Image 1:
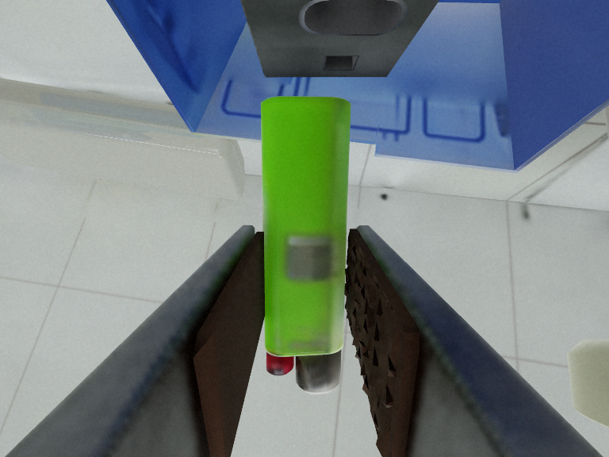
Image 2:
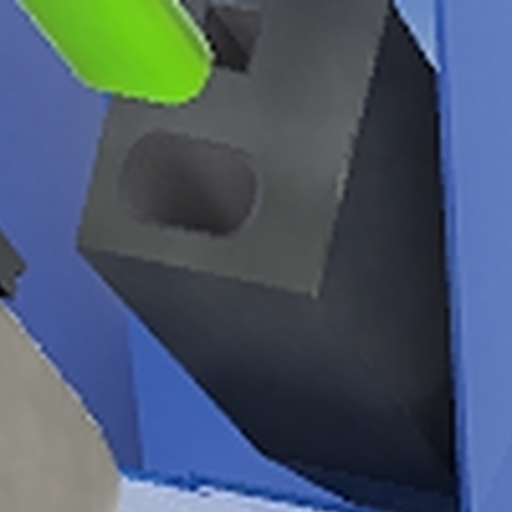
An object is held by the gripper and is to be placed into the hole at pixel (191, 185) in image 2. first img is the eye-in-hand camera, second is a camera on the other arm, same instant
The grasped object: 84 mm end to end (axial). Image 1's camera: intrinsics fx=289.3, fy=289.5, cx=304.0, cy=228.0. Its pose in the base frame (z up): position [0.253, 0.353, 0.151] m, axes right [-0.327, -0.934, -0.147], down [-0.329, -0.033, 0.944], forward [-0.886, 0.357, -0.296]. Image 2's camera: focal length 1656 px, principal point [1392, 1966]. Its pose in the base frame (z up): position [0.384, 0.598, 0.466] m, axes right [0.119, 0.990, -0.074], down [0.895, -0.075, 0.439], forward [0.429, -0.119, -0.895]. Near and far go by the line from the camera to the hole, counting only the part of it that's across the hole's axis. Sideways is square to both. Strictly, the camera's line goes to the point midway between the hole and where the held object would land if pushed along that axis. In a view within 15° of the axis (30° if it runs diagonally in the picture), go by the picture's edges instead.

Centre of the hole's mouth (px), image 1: [352, 18]
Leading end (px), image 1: [305, 100]
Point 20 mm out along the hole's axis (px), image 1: [351, 94]
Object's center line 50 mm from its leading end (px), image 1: [305, 274]
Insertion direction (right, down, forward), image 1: [0.00, -0.99, -0.10]
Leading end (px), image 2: [150, 66]
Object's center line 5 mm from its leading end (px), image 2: [124, 32]
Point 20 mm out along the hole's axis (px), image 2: [92, 61]
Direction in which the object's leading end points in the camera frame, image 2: [0.11, -0.02, 0.99]
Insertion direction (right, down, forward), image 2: [0.12, -0.02, 0.99]
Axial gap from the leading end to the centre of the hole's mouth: 21 mm
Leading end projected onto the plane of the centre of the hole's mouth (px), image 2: [253, 199]
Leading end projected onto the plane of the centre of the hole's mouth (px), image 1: [305, 18]

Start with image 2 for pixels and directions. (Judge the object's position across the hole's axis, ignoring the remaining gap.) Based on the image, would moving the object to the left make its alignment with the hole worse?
No

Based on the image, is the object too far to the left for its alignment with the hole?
No

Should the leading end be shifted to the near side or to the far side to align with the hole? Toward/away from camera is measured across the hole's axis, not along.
Far side
